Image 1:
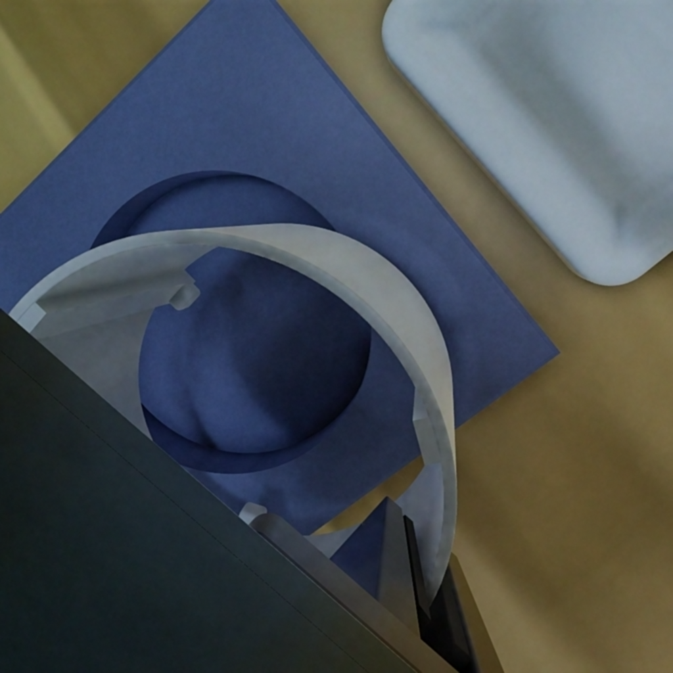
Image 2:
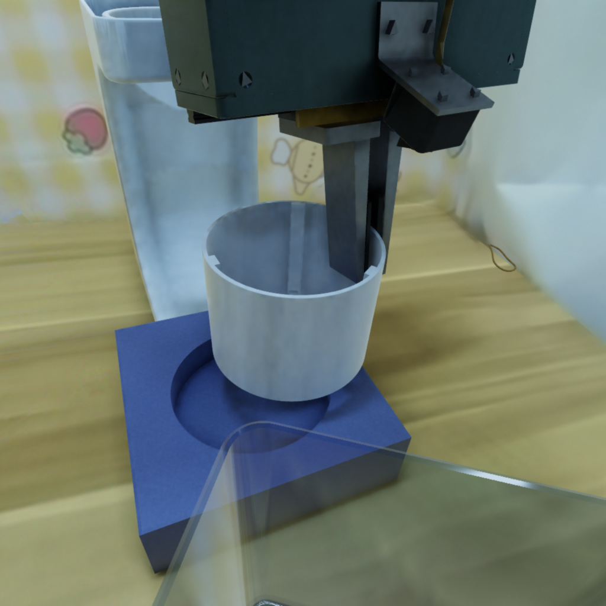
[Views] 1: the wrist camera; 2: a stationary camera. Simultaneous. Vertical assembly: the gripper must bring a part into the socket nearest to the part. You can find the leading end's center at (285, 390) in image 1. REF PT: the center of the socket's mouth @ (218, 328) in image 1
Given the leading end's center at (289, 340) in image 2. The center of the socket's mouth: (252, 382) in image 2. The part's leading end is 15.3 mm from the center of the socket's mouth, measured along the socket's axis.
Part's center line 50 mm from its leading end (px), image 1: (220, 462)
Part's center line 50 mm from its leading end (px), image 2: (293, 263)
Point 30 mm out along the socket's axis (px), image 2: (251, 341)
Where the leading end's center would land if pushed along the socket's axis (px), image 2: (288, 359)
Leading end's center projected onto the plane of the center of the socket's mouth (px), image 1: (298, 376)

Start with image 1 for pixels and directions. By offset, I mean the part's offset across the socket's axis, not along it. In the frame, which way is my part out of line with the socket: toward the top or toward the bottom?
bottom

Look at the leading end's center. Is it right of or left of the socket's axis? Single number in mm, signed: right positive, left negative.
22.4

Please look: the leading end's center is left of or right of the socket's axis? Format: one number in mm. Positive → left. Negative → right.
-22.4

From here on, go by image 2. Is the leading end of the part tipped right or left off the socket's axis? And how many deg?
0°
